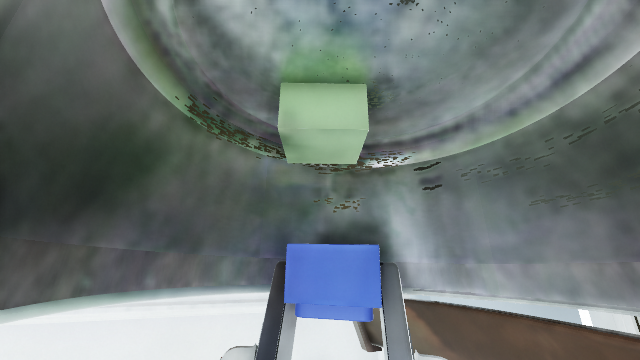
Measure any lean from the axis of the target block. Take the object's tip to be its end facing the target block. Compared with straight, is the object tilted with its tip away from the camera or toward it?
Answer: It's tilted with its tip toward the camera.

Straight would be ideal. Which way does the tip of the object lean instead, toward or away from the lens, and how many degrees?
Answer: Toward the lens, 3°

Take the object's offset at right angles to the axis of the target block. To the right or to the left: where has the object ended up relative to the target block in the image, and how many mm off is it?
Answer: To the right, 5 mm

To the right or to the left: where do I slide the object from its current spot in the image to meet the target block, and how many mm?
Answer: To the left, 5 mm

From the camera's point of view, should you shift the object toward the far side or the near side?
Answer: The near side

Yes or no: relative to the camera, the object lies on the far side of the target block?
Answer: Yes

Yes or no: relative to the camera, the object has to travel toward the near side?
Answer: Yes
